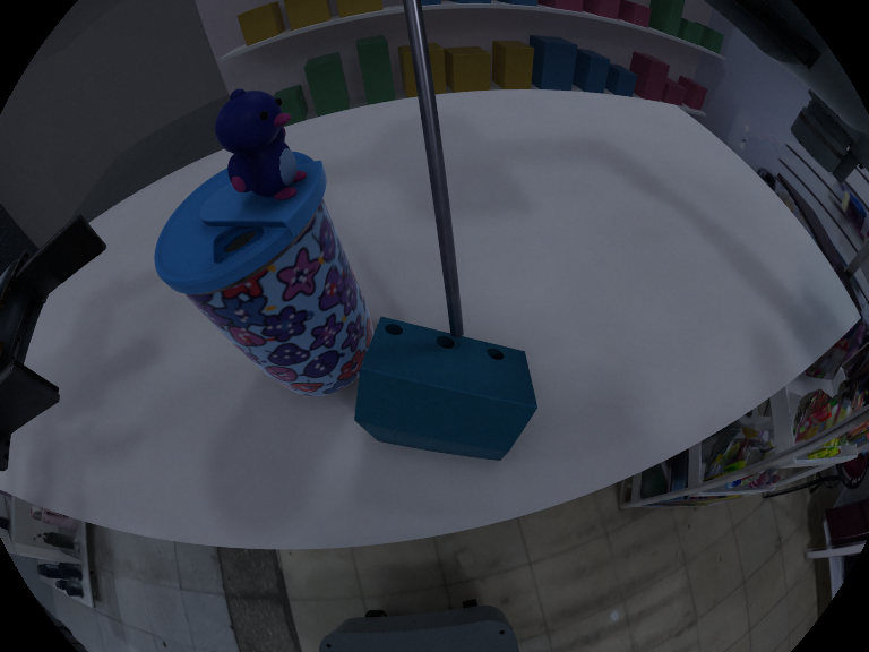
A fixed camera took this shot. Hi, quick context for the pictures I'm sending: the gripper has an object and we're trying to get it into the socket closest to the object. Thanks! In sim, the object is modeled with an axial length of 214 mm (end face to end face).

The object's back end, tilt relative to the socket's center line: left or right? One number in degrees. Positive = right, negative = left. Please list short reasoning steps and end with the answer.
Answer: Leading end at (457, 334)
50 mm back along its center line: (445, 230)
If it were straight, that would be at (491, 231)
The difference has a component of 43.7 px left
At about 2.6 px/mm, that's 43.7 / 2.6 = 16.8 mm
Its back end leans asin(16.8 / 50) = 20° that way, so its leading end points right
Answer: -20
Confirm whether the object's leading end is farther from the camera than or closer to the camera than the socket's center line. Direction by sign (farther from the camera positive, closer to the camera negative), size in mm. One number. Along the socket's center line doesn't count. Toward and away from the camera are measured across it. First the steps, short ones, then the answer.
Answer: Leading end at (457, 334), socket at (445, 342)
Gap along the axis ≈ 5.1 mm
Pushed straight in, it lands at (454, 342)
Its miss has a component of 2.0 px farther from the camera
Scale that way ≈ 1.22 px/mm
Offset = 2.0 / 1.22 = 1.6 mm
Answer: 1.6
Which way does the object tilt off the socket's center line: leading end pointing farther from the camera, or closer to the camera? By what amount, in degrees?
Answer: farther, 8 degrees
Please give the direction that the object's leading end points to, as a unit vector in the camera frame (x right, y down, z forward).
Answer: [0.13, 0.79, 0.60]
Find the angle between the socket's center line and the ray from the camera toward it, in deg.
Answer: 55 degrees
